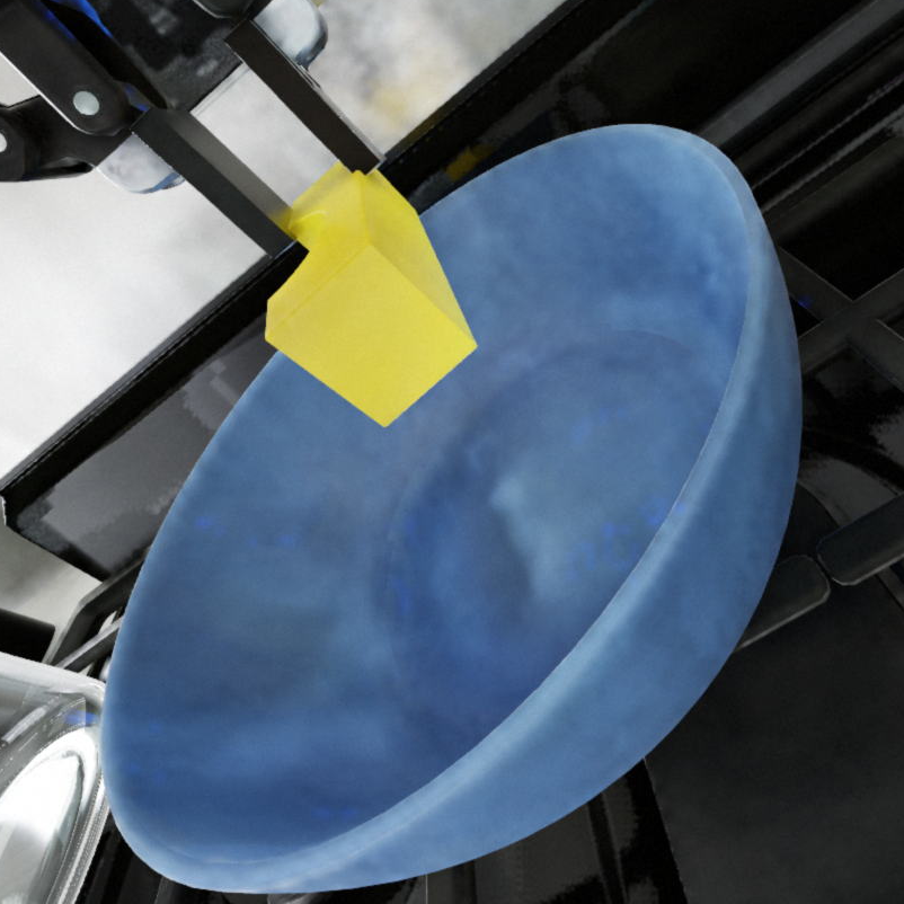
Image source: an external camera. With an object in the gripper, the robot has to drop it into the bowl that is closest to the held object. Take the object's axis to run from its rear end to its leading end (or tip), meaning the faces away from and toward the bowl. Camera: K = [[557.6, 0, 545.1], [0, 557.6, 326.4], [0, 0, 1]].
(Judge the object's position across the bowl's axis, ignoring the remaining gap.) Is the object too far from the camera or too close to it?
Too far from the camera, by 7 mm.
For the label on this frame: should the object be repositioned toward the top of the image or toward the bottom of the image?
Bottom
